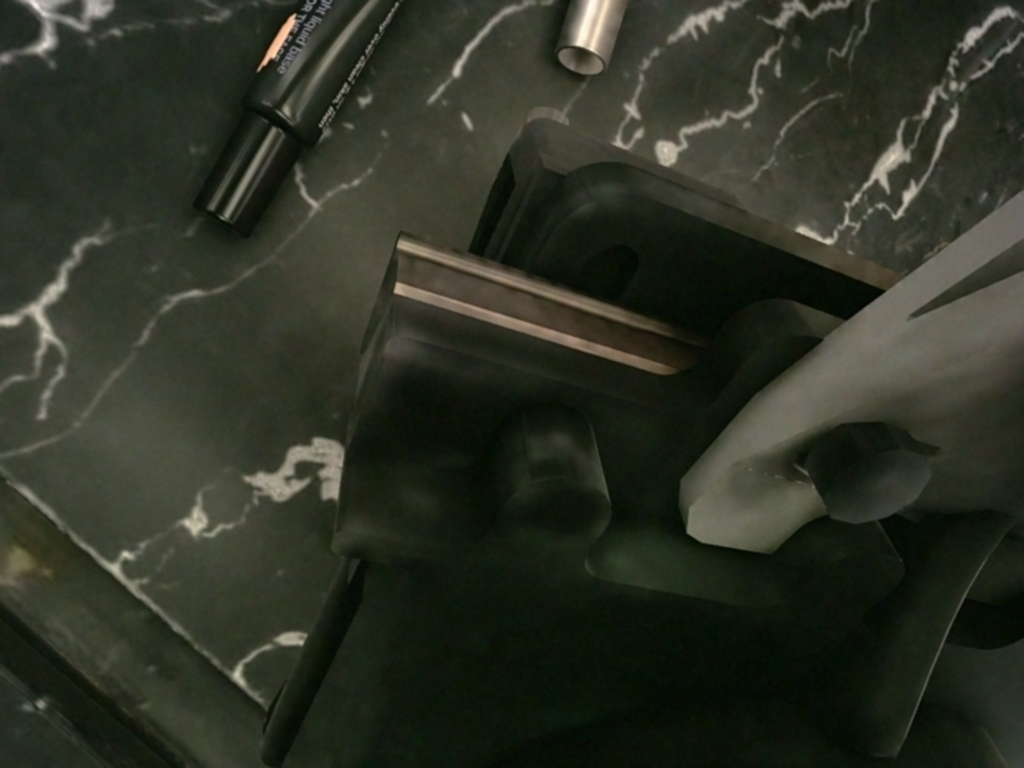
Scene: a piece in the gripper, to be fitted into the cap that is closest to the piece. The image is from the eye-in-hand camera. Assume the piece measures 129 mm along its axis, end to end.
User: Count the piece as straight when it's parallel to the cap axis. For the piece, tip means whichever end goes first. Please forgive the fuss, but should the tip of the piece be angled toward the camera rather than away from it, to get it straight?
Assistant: Yes
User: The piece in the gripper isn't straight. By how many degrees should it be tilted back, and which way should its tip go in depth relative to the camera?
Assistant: 6°, tip toward the camera
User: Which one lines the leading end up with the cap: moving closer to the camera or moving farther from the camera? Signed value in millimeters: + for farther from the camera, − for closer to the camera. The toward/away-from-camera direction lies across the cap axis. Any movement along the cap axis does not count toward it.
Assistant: 0
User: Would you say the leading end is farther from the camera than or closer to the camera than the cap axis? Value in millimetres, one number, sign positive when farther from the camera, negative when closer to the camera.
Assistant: 0
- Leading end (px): [548, 118]
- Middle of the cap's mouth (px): [580, 61]
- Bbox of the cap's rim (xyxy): [558, 48, 603, 74]
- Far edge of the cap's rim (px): [577, 72]
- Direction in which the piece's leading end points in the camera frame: [0.23, -0.96, 0.13]
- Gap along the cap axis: 17 mm
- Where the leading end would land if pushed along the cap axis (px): [567, 56]
